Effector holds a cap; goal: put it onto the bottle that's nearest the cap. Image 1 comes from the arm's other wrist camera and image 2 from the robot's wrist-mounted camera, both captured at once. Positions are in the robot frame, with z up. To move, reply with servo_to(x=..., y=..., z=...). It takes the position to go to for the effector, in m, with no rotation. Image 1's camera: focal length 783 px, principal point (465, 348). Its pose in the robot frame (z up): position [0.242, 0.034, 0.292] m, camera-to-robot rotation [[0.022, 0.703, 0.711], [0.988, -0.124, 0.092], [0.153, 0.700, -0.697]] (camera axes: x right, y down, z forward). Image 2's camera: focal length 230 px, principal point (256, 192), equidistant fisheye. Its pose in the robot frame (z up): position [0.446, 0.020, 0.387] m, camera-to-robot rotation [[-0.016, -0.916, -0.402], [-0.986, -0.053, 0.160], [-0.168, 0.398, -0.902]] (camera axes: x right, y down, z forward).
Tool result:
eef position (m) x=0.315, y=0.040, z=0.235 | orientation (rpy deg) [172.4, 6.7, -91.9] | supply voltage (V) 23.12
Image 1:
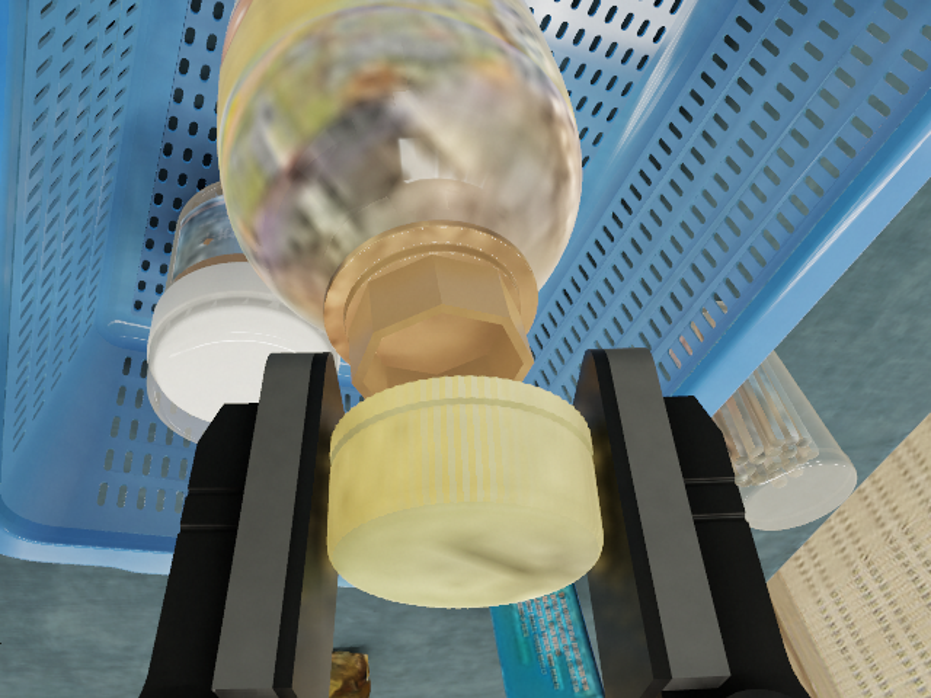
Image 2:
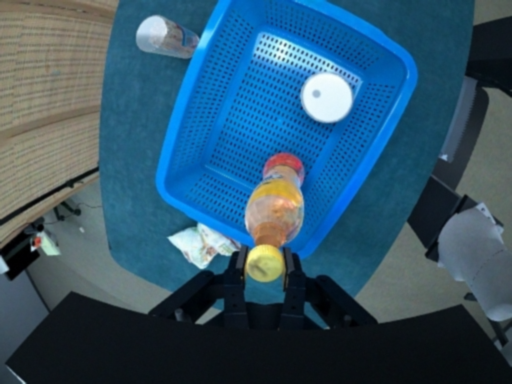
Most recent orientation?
[172.4, 6.7, -91.9]

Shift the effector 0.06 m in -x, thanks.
servo_to(x=0.255, y=0.040, z=0.235)
